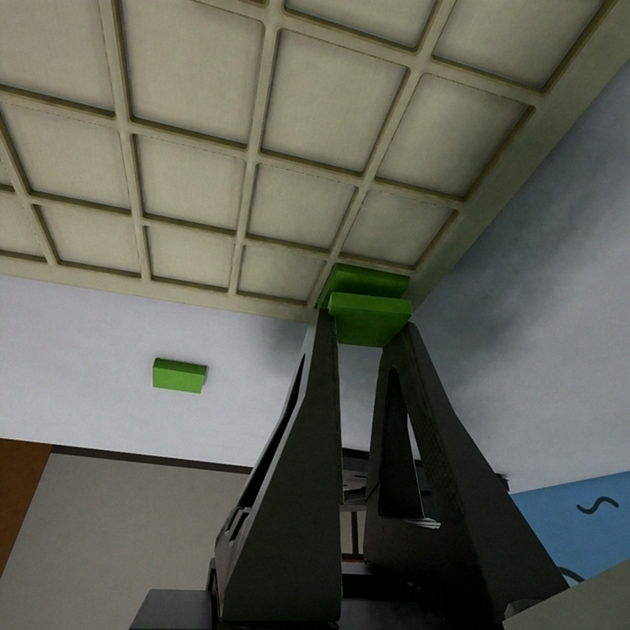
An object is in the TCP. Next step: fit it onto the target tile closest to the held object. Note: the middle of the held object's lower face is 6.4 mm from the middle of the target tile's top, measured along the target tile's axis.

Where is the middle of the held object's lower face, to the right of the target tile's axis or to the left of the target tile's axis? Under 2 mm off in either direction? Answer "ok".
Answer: ok
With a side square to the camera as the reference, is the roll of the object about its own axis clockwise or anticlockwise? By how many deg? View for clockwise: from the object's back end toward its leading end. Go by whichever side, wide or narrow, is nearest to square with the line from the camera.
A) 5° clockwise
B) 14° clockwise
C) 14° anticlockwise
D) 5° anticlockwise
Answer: B
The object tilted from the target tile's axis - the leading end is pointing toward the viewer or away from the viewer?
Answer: toward
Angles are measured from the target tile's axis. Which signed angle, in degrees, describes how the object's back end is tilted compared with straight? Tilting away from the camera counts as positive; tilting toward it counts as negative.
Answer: +4°
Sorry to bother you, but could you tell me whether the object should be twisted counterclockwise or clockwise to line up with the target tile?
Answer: Clockwise
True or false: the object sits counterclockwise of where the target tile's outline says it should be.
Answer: True.
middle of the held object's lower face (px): [362, 315]
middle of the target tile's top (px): [360, 300]
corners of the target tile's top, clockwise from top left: [337, 270], [411, 284], [380, 325], [316, 314]
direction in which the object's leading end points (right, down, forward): [0.05, -0.86, 0.50]
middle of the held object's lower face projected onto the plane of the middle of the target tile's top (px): [361, 300]
